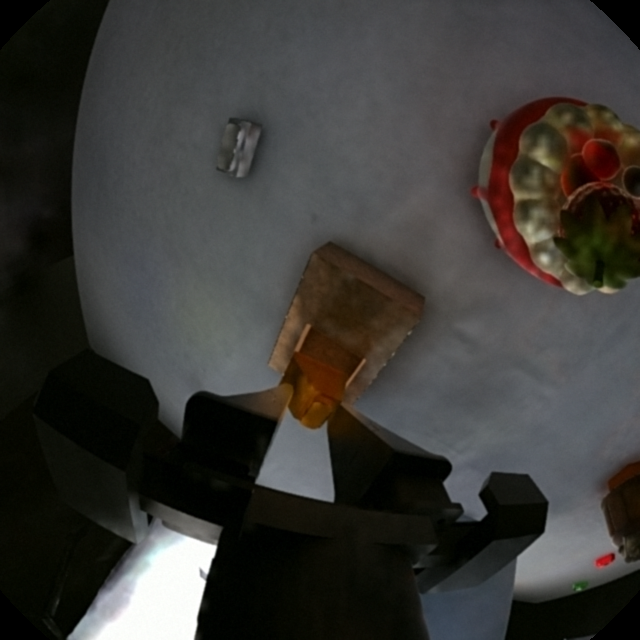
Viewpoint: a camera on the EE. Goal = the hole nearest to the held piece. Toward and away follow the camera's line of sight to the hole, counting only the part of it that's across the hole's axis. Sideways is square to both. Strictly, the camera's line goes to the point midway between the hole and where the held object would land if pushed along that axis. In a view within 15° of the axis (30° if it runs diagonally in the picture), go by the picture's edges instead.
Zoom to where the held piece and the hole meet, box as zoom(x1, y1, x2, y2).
zoom(240, 280, 400, 440)
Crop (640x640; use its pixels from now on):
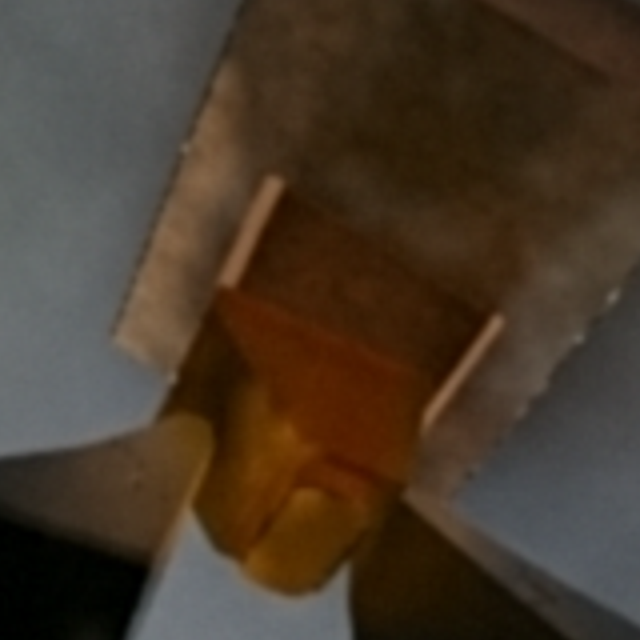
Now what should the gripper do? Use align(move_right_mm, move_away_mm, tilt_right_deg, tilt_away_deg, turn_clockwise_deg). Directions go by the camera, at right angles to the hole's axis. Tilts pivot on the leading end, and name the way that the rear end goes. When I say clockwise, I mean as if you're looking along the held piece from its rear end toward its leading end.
align(0.5, -12.1, -12, -1, -1)
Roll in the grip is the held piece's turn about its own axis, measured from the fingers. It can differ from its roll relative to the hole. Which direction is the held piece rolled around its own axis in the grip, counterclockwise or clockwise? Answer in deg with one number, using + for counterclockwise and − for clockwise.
-2
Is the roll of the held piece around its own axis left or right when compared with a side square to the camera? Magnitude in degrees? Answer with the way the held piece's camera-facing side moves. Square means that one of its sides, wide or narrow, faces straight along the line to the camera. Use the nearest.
right, 8°
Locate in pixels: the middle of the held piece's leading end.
(288, 397)
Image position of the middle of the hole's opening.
(335, 333)
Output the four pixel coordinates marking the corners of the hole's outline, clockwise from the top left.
(268, 172), (506, 318), (392, 472), (189, 344)
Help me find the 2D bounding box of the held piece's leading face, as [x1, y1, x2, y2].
[157, 279, 435, 496]
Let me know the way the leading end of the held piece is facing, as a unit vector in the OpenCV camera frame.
[0.22, -0.57, 0.79]
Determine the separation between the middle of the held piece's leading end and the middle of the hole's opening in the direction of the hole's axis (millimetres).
3.8 mm
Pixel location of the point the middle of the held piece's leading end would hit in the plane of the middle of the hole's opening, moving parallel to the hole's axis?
(298, 381)
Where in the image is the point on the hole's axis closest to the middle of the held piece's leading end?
(324, 349)
